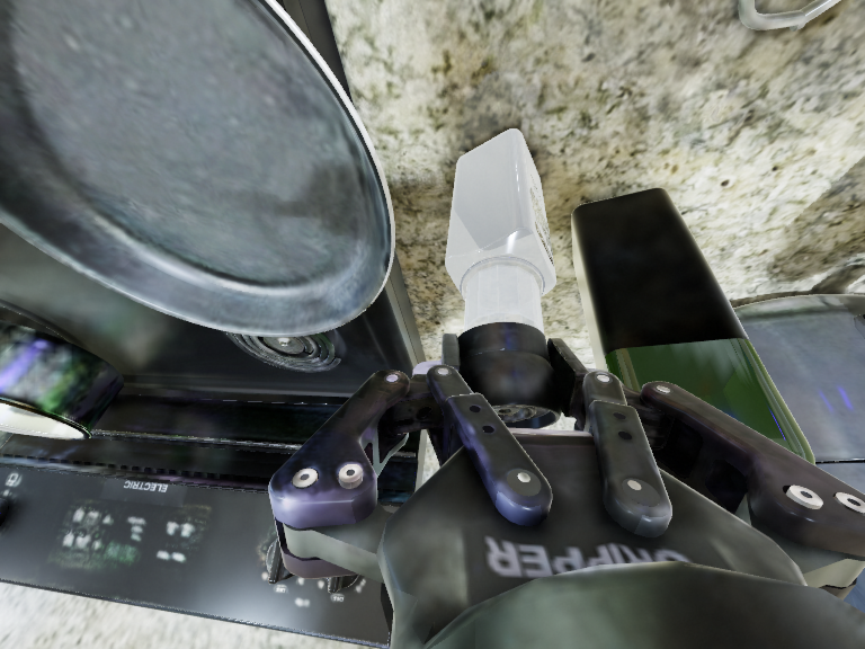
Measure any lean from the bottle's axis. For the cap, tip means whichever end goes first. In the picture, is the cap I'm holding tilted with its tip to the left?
Yes
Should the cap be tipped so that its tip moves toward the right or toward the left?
Its tip should move toward the right.
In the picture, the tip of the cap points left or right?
left
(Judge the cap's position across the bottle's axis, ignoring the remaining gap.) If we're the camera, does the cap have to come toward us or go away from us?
toward us
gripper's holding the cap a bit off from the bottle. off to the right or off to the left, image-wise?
to the left
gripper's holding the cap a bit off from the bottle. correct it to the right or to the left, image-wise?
to the right
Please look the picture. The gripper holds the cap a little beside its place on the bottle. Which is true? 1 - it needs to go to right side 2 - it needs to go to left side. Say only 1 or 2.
1
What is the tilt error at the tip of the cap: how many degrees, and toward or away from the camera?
6.0° toward the camera
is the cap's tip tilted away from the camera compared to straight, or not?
no
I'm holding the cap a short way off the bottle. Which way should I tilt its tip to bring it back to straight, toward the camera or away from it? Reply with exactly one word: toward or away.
away
